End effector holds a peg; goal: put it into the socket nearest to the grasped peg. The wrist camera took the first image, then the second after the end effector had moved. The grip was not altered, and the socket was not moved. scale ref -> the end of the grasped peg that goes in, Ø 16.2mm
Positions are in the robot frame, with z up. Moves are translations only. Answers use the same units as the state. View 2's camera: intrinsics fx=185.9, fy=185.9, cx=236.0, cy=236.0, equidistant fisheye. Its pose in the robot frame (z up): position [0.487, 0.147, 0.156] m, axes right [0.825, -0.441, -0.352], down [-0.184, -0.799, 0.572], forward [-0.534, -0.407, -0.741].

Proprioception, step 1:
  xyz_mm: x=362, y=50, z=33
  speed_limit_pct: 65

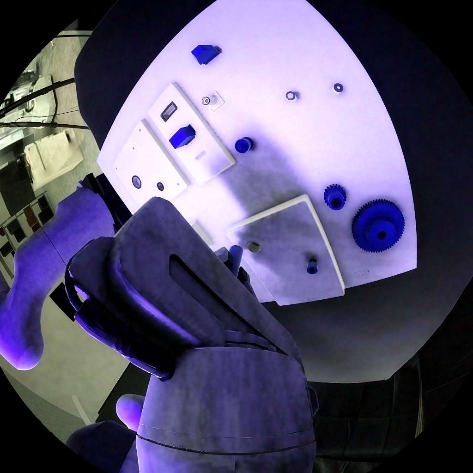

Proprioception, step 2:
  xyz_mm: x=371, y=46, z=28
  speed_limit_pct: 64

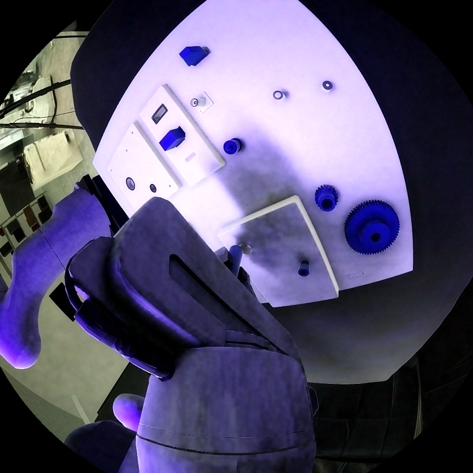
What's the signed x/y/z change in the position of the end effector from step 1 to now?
x=9, y=-4, z=-5
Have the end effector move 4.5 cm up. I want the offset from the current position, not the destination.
x=0, y=0, z=45
